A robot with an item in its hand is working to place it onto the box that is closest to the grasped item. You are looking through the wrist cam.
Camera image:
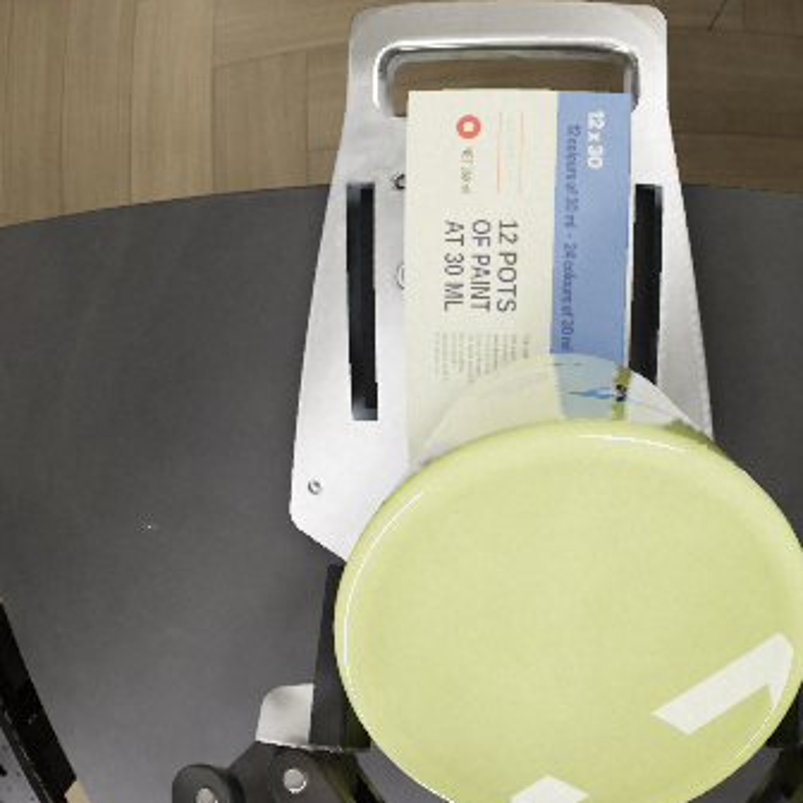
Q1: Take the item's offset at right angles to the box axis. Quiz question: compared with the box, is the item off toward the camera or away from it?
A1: Away from it

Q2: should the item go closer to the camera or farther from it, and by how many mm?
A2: closer to the camera, 22 mm

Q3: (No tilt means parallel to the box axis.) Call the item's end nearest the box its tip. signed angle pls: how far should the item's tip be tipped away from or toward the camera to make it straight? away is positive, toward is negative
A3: -4°

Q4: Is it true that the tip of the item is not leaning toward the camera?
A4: Yes

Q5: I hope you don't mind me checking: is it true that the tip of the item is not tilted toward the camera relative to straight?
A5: Yes

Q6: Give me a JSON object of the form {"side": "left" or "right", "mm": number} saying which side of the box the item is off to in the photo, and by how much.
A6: {"side": "right", "mm": 17}
